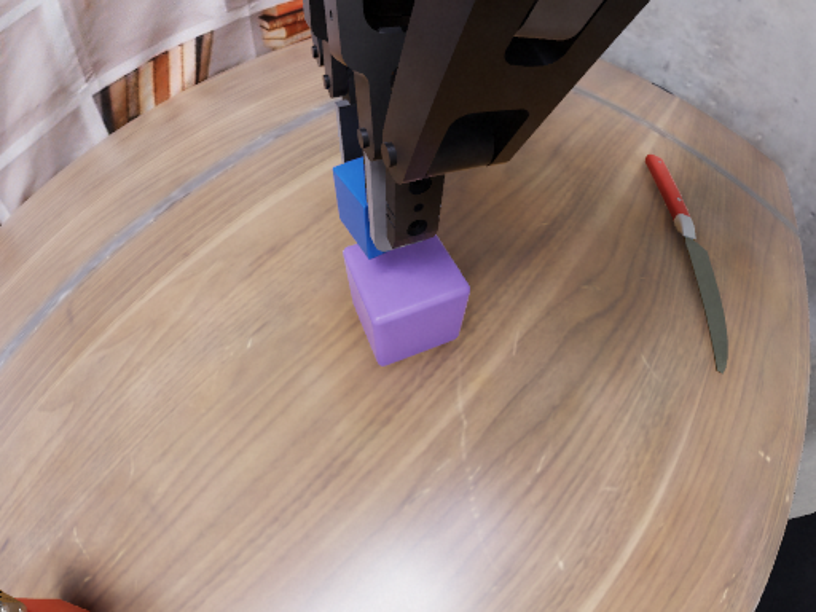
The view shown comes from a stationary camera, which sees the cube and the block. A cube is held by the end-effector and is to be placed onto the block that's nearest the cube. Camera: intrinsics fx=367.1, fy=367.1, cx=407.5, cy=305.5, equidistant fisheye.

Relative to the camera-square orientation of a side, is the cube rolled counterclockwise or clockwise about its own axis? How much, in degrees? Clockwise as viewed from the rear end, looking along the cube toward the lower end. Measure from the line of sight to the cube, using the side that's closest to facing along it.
counterclockwise, 27°
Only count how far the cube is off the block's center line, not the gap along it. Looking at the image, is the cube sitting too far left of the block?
Yes
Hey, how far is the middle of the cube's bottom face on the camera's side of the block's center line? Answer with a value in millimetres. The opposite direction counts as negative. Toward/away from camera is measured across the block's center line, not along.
-5
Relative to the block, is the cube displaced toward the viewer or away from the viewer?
Away from the viewer
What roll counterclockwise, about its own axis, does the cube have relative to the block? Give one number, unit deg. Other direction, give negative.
9
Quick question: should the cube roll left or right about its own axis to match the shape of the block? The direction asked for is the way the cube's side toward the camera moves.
left
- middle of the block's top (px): [404, 265]
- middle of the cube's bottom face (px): [383, 226]
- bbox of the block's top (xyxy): [342, 221, 472, 322]
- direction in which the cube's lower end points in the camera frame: [-0.02, 0.55, 0.84]
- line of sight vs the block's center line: 40°
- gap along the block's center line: 17 mm
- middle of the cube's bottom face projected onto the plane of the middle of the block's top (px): [384, 256]
